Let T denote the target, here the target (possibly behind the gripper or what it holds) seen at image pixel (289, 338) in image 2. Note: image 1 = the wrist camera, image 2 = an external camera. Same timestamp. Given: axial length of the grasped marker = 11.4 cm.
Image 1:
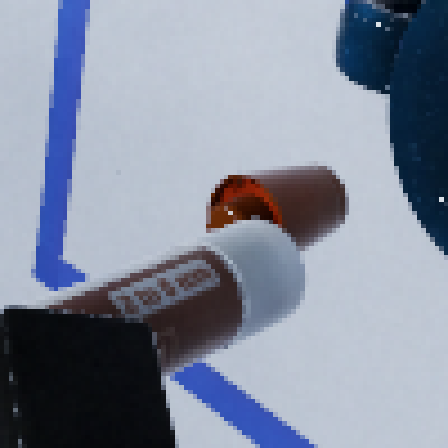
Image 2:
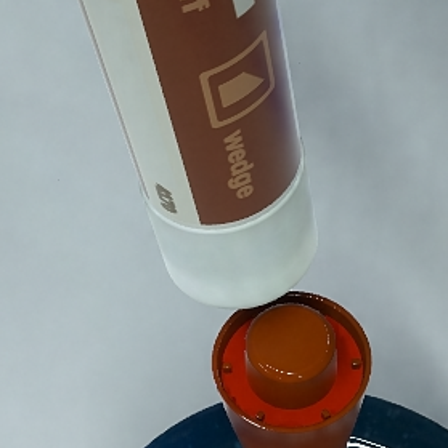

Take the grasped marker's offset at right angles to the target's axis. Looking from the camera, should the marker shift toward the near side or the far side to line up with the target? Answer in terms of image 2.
Near side
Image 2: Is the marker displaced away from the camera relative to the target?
Yes
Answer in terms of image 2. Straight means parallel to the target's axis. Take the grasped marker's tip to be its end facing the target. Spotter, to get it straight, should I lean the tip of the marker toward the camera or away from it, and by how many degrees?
Away from the camera, 3°
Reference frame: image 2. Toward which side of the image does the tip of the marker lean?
Right
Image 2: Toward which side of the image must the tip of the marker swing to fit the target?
Left
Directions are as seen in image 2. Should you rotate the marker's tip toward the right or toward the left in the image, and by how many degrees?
Toward the left, 4°
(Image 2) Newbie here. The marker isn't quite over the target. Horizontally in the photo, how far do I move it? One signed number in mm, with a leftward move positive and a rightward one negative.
-4.9 mm
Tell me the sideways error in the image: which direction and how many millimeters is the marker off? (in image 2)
Left, 4.9 mm
